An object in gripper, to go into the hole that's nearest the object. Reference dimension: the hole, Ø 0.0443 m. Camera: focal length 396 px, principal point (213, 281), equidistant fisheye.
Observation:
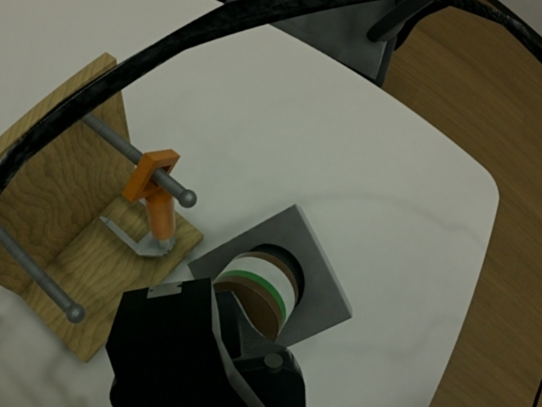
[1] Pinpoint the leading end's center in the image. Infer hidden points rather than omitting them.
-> (262, 284)

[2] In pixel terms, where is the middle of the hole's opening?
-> (266, 282)

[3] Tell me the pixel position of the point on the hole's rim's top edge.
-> (266, 243)

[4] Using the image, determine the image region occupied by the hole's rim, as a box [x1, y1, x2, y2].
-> [229, 243, 304, 320]

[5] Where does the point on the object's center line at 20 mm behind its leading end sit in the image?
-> (247, 304)

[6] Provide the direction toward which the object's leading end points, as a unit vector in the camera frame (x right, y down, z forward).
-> [0.46, -0.52, 0.72]

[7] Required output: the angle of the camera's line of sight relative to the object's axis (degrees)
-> 40 deg

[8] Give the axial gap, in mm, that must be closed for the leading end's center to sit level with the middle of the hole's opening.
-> Hard to tell from nearly end-on: probably 6 to 29 mm. A side view would help.

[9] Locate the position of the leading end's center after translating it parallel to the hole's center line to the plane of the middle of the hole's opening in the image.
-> (266, 281)

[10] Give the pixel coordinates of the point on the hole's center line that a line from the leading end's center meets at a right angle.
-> (262, 284)

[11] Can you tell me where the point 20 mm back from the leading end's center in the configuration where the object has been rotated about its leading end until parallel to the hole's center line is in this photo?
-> (253, 289)

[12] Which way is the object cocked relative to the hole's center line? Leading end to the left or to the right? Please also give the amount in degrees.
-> right, 10 deg

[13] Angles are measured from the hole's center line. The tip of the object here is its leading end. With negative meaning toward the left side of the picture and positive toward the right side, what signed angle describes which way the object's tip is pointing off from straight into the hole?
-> +10°

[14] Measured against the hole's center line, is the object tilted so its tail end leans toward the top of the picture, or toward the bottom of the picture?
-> down

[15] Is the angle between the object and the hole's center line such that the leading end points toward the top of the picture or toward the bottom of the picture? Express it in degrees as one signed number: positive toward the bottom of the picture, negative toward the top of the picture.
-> -25
